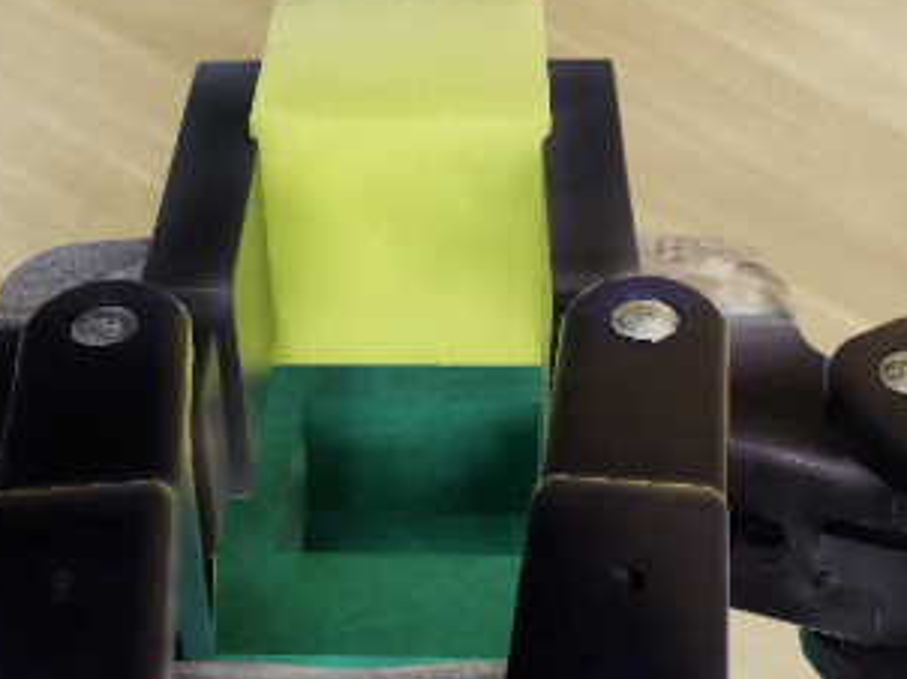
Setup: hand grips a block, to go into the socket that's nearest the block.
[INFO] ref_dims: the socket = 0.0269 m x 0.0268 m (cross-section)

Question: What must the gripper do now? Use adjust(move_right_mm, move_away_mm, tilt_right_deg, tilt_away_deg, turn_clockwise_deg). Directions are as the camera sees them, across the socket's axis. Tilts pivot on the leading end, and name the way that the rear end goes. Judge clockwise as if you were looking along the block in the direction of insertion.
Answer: adjust(0.3, 5.0, 0, 3, 1)
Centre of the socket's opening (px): (415, 472)
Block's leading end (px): (409, 288)
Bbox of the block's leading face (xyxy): [264, 218, 545, 368]
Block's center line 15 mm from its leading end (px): (407, 157)
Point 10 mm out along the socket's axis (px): (414, 394)
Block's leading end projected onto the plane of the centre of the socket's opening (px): (412, 501)
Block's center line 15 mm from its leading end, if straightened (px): (407, 152)
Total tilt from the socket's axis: 3.1 degrees
